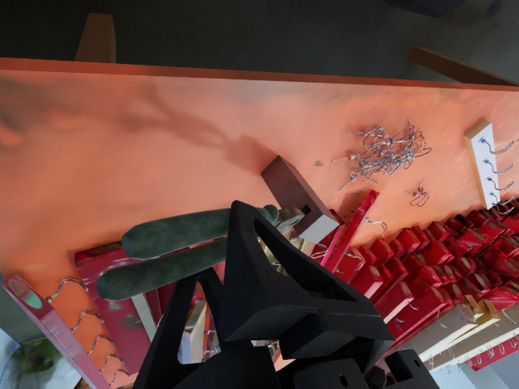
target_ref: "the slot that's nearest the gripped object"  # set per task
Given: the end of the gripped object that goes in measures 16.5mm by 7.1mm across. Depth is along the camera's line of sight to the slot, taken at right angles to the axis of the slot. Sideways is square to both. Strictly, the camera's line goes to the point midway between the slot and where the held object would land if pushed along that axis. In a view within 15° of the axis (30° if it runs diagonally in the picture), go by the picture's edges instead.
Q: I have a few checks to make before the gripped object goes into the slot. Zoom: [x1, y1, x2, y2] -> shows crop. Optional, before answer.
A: [250, 140, 350, 240]
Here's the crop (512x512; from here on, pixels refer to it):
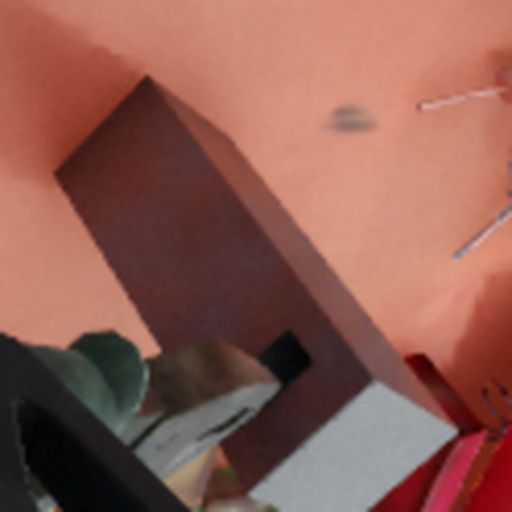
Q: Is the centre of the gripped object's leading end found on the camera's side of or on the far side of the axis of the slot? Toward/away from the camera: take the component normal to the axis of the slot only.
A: Camera's side
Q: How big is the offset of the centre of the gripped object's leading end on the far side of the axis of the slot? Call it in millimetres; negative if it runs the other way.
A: -3
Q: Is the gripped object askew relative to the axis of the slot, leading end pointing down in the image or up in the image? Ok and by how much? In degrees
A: Up, 17.3°
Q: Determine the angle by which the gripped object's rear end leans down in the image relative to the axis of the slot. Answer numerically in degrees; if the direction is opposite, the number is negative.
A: 17.3
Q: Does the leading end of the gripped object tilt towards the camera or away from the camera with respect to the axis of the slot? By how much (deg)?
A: Away, 17.3°
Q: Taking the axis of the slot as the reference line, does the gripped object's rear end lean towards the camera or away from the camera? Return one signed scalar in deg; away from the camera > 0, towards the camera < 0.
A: -17.3
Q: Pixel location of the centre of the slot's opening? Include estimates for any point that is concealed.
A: (264, 378)
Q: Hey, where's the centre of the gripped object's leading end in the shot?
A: (260, 391)
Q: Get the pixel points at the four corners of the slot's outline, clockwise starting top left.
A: (217, 393), (289, 327), (314, 362), (240, 429)
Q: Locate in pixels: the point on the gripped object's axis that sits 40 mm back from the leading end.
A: (152, 421)
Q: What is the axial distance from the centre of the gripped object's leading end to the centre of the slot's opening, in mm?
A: 4 mm
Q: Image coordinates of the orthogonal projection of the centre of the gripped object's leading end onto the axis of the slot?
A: (253, 372)
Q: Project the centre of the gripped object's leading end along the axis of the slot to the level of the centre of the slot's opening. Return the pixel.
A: (272, 397)
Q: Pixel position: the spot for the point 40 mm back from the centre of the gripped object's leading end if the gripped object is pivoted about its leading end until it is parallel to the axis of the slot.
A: (127, 320)
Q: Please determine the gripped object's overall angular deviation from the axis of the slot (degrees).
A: 24.3°
